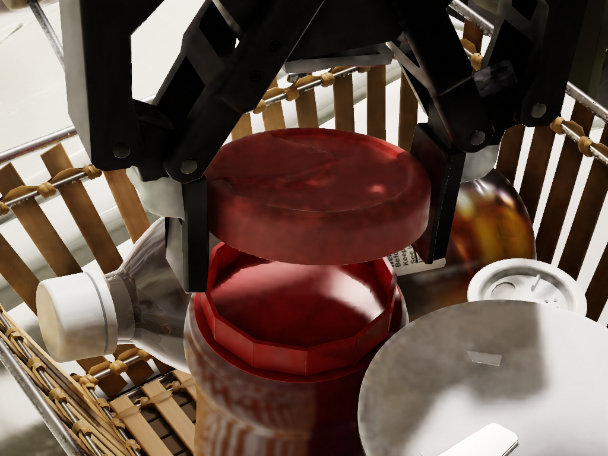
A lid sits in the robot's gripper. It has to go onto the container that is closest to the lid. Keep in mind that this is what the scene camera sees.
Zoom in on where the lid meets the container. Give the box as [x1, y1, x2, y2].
[110, 70, 470, 430]
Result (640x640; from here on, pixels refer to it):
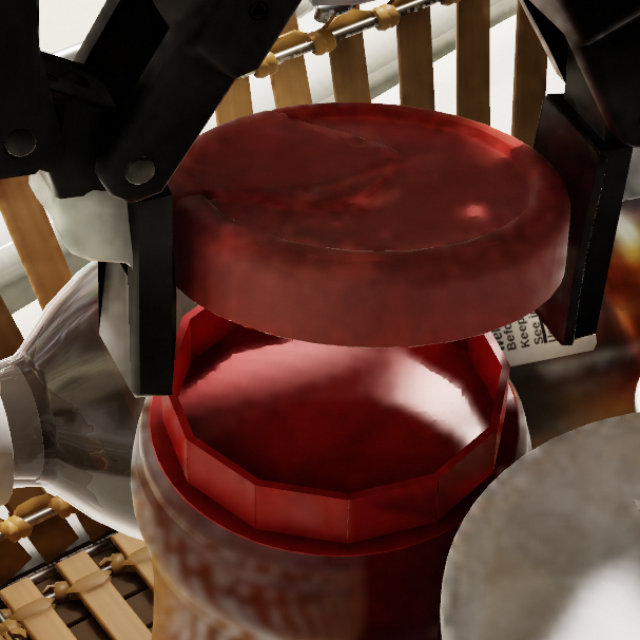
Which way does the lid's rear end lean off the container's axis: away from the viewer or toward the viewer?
Away
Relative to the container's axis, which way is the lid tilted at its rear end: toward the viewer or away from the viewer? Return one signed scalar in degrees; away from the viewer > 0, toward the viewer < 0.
+15
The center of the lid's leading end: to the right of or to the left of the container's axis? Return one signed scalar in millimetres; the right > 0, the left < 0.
+3.5
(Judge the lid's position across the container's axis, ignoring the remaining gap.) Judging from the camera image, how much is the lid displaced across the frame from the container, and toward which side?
3.5 mm toward the right
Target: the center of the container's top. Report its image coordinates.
(336, 370)
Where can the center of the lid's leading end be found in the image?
(362, 252)
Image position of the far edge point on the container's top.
(341, 256)
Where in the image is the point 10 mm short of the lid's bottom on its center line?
(364, 196)
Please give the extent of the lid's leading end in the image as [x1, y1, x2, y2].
[160, 170, 565, 348]
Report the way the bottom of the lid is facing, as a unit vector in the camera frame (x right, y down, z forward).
[-0.03, 0.89, 0.45]
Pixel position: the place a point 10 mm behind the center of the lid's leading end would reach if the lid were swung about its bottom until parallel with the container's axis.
(364, 205)
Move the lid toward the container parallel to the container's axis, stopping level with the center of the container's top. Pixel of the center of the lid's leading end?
(357, 372)
